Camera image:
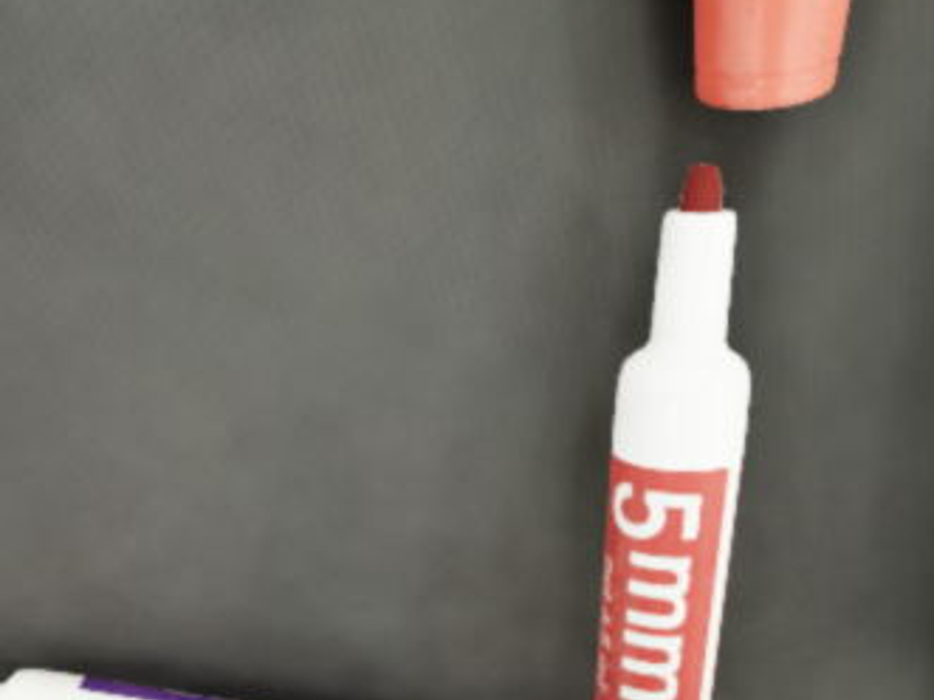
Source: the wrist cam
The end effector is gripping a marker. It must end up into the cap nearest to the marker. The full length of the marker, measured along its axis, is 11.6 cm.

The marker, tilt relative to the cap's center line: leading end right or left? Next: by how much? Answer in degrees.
3 degrees right

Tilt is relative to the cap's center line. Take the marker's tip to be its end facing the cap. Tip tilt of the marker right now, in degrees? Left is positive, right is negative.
-3°

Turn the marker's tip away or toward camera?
toward

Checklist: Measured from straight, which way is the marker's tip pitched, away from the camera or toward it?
The tip is pitched 14° away from the camera.

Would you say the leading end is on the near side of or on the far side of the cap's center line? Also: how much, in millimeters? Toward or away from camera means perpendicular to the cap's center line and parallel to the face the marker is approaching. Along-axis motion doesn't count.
4.4 mm to the near side

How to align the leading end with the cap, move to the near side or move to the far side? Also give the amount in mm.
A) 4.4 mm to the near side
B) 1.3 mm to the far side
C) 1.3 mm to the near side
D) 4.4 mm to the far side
D

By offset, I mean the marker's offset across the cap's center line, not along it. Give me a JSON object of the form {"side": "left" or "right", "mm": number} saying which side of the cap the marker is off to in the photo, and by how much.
{"side": "left", "mm": 6.2}

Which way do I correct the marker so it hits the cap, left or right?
right

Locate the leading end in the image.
(704, 164)

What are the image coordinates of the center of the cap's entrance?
(763, 92)

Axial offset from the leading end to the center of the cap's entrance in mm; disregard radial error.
6.3 mm

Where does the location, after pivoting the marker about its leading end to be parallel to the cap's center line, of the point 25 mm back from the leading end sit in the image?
(695, 361)

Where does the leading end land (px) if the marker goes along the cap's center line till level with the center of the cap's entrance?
(707, 106)
